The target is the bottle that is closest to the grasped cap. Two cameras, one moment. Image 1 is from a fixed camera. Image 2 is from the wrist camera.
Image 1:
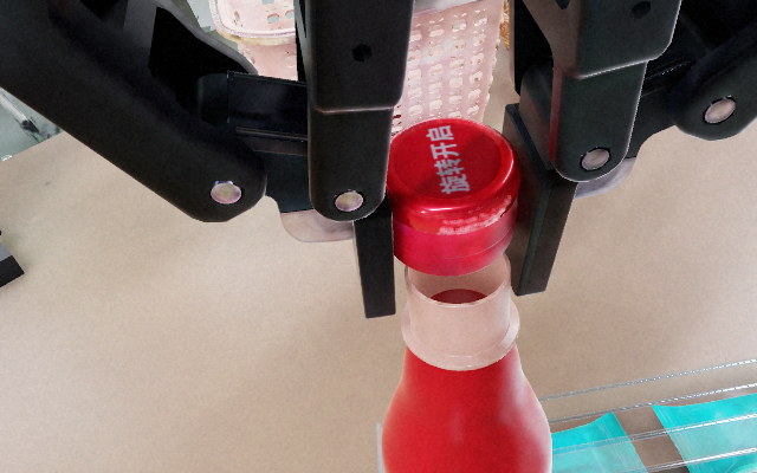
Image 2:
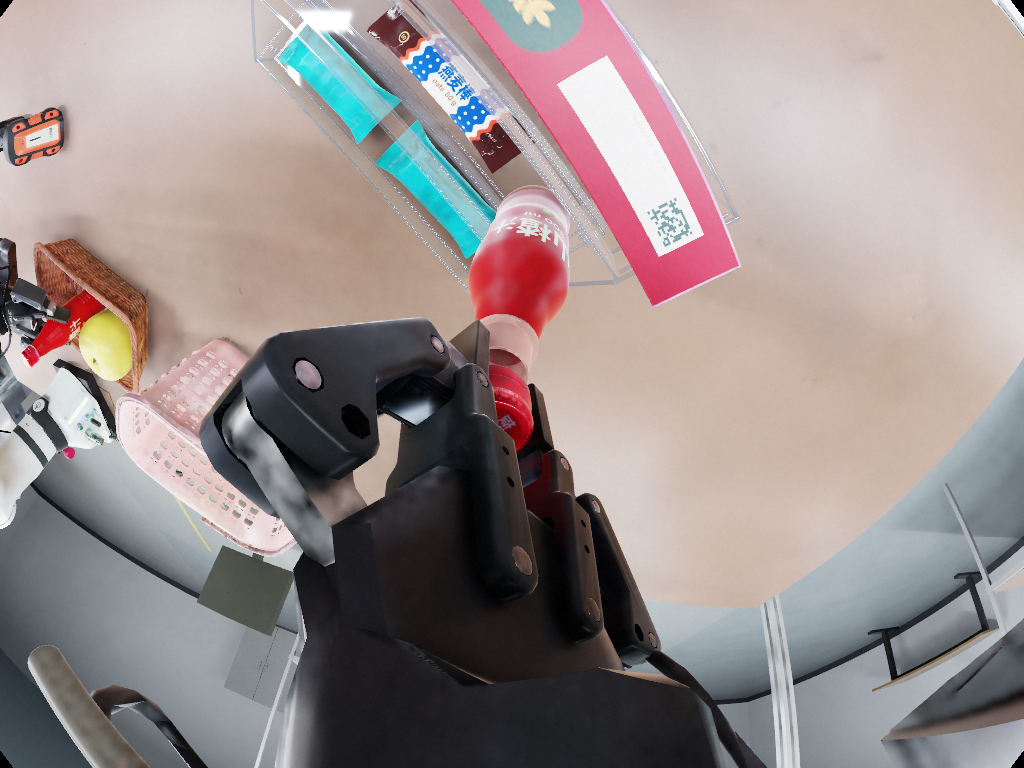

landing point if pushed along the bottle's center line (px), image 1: [448, 262]
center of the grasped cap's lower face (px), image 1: [446, 223]
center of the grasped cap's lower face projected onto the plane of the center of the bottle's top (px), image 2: [495, 377]
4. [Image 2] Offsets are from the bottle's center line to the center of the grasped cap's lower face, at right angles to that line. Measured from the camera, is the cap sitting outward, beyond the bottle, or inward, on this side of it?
Outward
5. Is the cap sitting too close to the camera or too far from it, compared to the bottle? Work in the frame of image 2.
Too far
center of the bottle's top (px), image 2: [497, 372]
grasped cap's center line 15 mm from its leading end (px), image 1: [446, 174]
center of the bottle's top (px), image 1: [457, 267]
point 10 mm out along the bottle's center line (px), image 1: [455, 233]
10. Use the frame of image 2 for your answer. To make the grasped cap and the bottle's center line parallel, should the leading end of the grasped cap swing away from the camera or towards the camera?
towards
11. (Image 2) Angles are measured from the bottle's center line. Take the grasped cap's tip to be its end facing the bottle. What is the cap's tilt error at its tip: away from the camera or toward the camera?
The tip is off by 9° away from the camera.
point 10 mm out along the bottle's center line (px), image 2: [493, 390]
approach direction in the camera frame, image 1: [0.11, 0.75, 0.65]
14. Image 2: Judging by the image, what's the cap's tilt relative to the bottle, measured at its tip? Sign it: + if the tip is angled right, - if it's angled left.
-7°
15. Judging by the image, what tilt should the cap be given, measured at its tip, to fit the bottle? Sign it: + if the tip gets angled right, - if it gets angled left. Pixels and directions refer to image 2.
7°
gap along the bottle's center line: 11.3 mm
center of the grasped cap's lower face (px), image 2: [490, 397]
